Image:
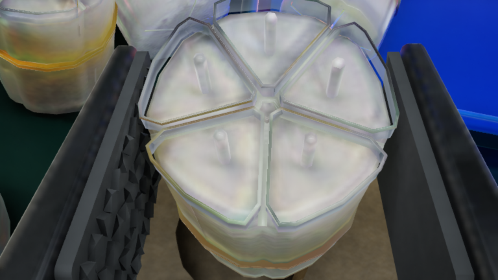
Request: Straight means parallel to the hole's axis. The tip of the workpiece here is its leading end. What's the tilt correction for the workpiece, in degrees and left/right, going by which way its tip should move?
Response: 14° left
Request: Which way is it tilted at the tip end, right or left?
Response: right
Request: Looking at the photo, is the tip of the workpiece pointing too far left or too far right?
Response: It's pointing too far right.
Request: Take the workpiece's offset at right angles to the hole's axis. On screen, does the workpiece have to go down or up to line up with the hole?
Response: Down
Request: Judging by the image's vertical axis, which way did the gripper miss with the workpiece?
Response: Up
